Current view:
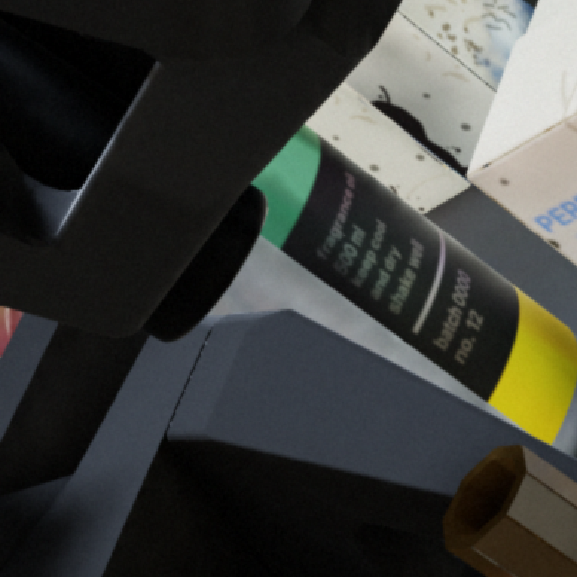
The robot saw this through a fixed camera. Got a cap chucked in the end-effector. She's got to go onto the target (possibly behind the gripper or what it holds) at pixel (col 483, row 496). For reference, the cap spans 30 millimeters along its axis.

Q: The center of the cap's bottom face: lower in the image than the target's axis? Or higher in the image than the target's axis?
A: higher

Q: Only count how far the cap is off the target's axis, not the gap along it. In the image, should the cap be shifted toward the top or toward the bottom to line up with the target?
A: Toward the bottom
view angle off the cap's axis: 78°
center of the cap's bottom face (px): x=219, y=270

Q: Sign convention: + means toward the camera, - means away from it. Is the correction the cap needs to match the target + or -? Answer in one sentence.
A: The correction is +.

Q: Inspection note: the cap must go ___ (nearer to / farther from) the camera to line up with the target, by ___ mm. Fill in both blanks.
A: Nearer to, 1 mm

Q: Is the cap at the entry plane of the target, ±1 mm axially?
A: no

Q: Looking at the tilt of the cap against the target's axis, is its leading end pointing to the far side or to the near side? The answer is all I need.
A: near side

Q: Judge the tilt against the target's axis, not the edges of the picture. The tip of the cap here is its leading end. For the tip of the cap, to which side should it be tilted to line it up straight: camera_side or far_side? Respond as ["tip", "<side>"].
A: ["tip", "far_side"]

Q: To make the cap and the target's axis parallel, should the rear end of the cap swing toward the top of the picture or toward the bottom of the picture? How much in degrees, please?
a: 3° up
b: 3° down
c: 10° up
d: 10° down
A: a
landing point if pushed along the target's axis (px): x=495, y=469
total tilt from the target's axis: 7°
